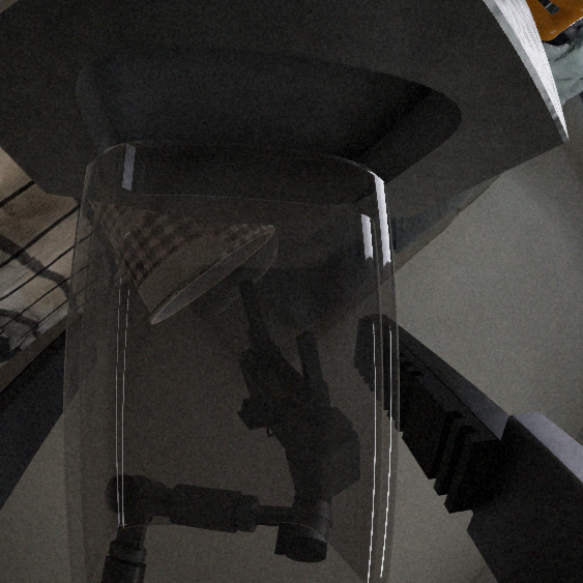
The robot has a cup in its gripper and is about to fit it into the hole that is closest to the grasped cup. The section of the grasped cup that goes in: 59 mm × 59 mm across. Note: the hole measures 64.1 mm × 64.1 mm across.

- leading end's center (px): (228, 202)
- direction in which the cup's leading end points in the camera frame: [0.01, -1.00, 0.08]
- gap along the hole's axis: 6.1 mm
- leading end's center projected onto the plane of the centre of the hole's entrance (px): (229, 177)
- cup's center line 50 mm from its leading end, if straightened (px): (221, 425)
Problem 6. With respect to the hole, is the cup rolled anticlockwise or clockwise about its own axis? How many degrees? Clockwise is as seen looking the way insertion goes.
clockwise, 1°
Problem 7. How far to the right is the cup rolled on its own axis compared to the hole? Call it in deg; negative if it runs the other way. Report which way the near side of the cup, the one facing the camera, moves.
1
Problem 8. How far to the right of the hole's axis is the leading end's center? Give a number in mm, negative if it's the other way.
-5.9
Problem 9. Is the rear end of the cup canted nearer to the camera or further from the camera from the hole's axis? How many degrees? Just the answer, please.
nearer, 4°
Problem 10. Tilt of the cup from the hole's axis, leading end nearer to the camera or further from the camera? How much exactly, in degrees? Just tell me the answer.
further, 4°
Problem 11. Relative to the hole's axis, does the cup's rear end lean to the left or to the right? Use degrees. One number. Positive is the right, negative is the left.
1
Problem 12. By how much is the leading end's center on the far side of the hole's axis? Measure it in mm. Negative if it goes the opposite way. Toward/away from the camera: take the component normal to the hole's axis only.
14.7
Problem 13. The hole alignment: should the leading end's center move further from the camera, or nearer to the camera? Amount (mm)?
nearer, 14.7 mm
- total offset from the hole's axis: 15.8 mm
